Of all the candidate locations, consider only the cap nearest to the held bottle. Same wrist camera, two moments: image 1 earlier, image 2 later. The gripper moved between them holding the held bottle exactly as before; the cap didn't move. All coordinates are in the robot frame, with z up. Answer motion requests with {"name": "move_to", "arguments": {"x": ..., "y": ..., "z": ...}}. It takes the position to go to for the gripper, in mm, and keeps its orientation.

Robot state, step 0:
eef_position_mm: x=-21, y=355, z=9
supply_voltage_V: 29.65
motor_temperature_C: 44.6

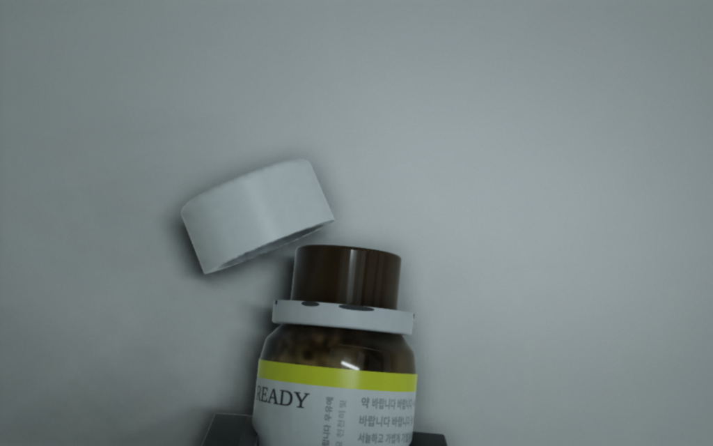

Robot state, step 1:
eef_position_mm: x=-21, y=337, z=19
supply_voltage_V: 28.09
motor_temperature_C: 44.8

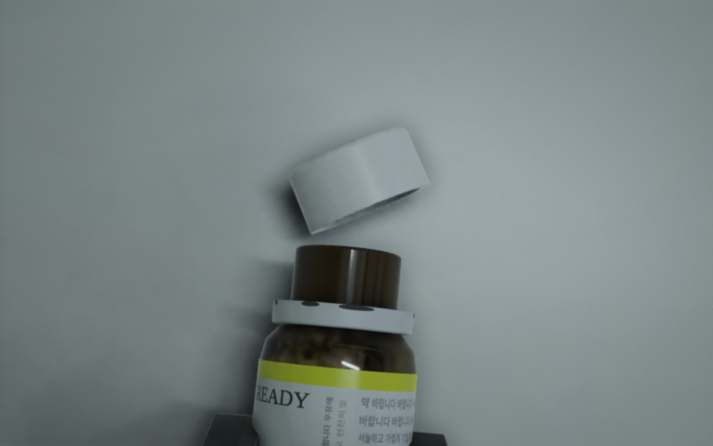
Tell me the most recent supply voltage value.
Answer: 28.09 V
